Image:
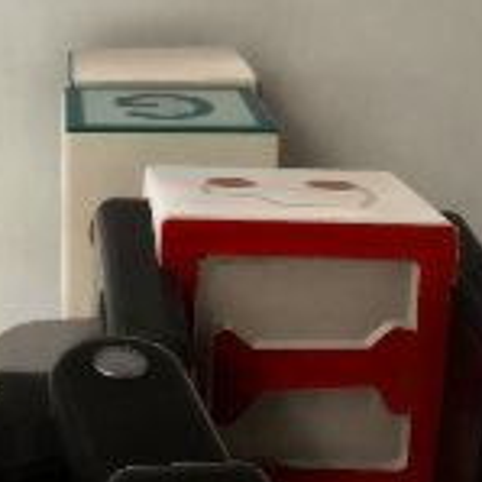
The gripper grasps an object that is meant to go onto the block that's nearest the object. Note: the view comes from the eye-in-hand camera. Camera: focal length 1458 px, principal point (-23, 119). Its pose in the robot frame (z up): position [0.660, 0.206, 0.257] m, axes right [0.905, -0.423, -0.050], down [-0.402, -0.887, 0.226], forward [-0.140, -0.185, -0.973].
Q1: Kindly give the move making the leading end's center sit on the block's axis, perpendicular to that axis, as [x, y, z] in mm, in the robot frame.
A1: [-8.9, 2.8, 0.0]

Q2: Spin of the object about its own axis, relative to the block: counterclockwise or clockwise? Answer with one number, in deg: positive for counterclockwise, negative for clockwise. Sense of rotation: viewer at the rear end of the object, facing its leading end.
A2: -1

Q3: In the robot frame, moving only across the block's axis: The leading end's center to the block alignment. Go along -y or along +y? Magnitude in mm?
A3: 3 mm +y

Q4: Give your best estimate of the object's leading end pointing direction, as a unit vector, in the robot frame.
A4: [-0.03, -0.07, -1.00]

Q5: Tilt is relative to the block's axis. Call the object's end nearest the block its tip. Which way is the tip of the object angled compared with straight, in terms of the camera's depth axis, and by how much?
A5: Away from the camera, 4°
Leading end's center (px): (262, 286)
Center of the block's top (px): (170, 233)
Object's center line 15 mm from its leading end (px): (280, 321)
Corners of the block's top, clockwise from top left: (63, 128), (284, 129), (275, 336), (62, 333)
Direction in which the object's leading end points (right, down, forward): [0.05, -0.15, 0.99]
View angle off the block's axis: 18°
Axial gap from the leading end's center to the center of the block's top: 25 mm
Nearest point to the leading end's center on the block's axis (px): (186, 295)
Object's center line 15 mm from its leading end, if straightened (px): (281, 331)
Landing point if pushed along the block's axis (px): (237, 226)
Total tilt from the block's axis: 4°
